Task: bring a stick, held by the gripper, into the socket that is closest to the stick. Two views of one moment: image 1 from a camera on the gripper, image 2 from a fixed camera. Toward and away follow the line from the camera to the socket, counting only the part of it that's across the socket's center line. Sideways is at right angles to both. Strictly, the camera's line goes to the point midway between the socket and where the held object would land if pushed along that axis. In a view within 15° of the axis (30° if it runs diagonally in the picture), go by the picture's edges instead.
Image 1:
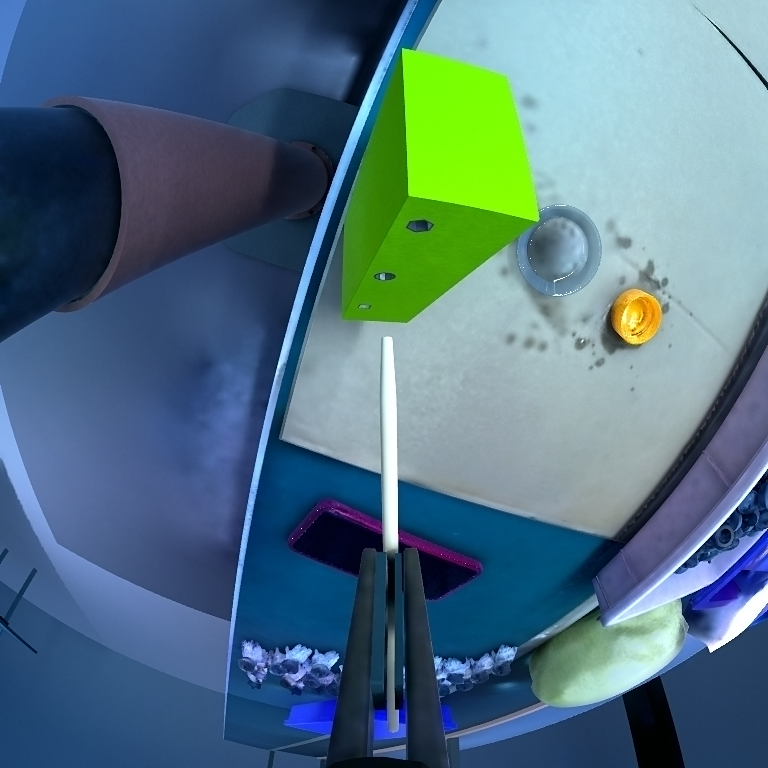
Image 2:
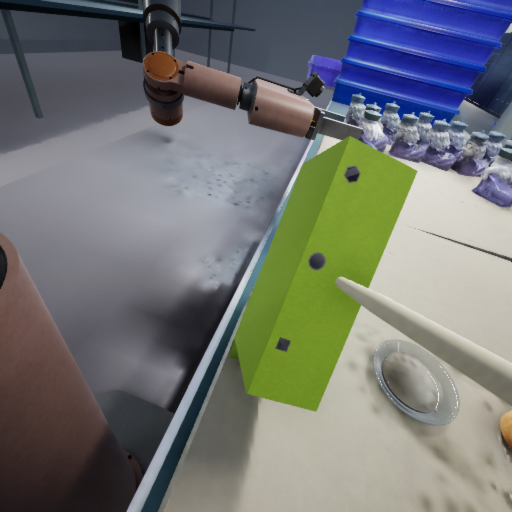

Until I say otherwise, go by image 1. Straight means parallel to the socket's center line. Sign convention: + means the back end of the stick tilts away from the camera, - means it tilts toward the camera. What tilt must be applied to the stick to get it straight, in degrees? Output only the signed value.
-3
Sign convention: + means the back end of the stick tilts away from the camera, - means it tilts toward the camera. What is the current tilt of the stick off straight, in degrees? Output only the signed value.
+3
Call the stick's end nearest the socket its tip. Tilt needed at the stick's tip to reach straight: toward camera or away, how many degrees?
Away, 3°
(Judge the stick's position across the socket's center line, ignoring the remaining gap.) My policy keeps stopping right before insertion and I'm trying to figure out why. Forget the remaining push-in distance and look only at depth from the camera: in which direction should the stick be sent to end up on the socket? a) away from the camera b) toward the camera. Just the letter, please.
b
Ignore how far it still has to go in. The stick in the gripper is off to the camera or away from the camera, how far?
Away from the camera, 3 mm.
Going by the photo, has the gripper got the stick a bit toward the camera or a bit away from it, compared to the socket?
A bit away from the camera, 3 mm.
